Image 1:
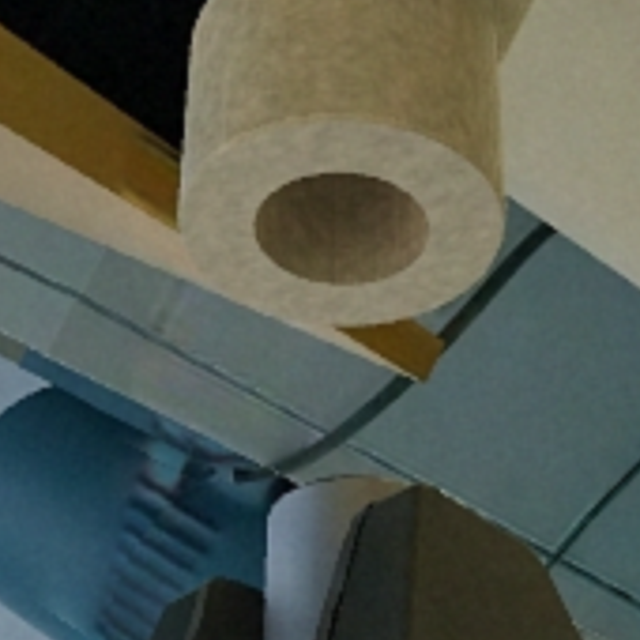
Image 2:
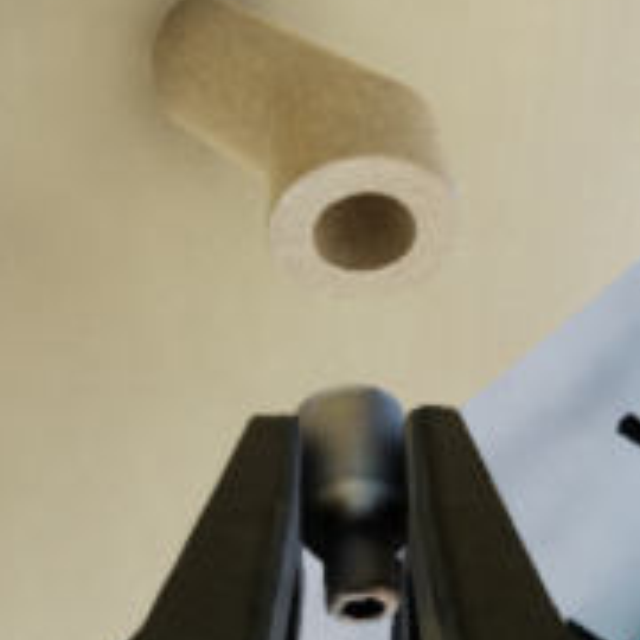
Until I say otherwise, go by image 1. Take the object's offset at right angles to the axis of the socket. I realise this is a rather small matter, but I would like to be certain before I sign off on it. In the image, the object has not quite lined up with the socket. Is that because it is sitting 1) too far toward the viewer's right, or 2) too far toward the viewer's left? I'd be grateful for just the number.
1
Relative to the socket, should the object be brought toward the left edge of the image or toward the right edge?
It should be brought toward the left edge.
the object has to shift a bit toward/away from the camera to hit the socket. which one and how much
away, 4.1 mm
